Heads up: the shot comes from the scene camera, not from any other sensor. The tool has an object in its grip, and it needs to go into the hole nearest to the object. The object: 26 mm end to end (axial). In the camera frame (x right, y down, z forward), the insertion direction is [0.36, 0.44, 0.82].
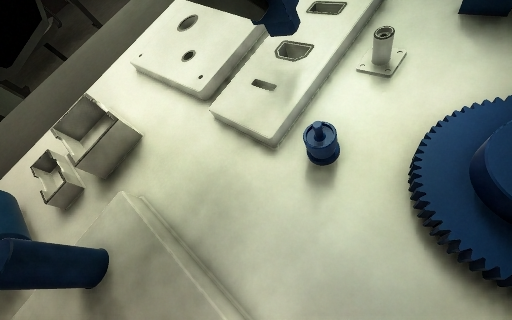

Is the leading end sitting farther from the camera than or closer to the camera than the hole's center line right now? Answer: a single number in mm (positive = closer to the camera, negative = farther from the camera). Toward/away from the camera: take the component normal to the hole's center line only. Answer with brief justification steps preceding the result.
Leading end at (283, 29), hole at (291, 50)
Gap along the axis ≈ 15.3 mm
Pushed straight in, it lands at (290, 54)
Its miss has a component of 2.8 px closer to the camera
Scale that way ≈ 1.11 px/mm
Offset = 2.8 / 1.11 = 2.5 mm
Answer: 2.5
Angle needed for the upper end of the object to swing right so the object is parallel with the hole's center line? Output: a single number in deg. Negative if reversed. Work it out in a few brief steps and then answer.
Leading end at (283, 29)
10 mm back along its center line: (275, 13)
If it were straight, that would be at (278, 10)
The difference has a component of 3.0 px left
At about 2.18 px/mm, that's 3.0 / 2.18 = 1.4 mm
Its upper end leans asin(1.4 / 10) = 8° that way, so its leading end points right
Answer: 8
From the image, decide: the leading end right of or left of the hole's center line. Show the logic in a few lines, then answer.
Leading end at (283, 29), hole at (291, 50)
Gap along the axis ≈ 15.3 mm
Pushed straight in, it lands at (290, 54)
Its miss has a component of 2.4 px left
Scale that way ≈ 1.81 px/mm
Offset = 2.4 / 1.81 = 1.3 mm
Answer: left
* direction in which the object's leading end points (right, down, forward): [0.47, 0.32, 0.82]
